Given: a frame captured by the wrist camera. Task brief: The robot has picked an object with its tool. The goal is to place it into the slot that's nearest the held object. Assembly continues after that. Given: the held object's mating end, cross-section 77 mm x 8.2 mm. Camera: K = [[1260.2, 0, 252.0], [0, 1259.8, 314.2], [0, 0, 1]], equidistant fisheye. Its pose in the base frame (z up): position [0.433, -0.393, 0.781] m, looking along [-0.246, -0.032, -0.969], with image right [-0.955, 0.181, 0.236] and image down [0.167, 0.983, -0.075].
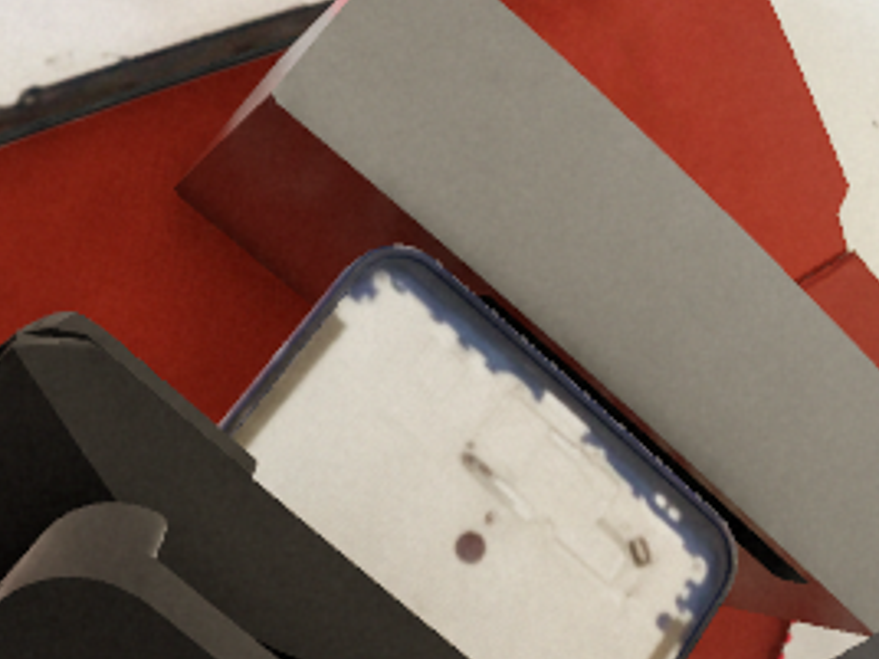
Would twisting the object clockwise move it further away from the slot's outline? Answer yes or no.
No

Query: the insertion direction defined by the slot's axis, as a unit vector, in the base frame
[-0.75, -0.66, 0.00]

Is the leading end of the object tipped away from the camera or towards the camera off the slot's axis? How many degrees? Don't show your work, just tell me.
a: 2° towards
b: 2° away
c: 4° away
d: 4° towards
c

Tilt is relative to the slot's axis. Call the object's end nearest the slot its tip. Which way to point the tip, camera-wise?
Toward the camera.

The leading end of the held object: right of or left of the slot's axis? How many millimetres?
15 mm left

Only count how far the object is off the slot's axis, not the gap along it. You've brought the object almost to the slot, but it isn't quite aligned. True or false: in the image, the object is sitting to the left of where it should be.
True

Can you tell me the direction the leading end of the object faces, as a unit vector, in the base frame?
[-0.78, -0.63, -0.06]

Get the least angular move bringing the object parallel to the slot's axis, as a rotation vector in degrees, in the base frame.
[-2, 3, 2]

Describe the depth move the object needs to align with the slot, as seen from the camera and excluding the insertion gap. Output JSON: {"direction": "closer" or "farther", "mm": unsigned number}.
{"direction": "farther", "mm": 18}

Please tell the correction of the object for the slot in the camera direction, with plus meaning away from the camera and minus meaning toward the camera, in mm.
+18 mm

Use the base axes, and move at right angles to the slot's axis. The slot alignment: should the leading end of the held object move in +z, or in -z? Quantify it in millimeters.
10 mm -z
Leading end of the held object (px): x=574, y=394
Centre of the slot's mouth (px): x=648, y=449
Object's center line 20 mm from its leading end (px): x=500, y=499
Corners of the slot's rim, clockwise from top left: x=462, y=300, x=488, y=294, x=811, y=584, x=777, y=579
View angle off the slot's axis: 73°
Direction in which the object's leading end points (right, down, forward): [0.61, -0.74, 0.27]
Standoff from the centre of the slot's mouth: 5 mm
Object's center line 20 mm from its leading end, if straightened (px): x=500, y=502
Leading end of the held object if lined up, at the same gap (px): x=633, y=473
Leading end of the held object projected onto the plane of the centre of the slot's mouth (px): x=591, y=369
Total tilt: 4°
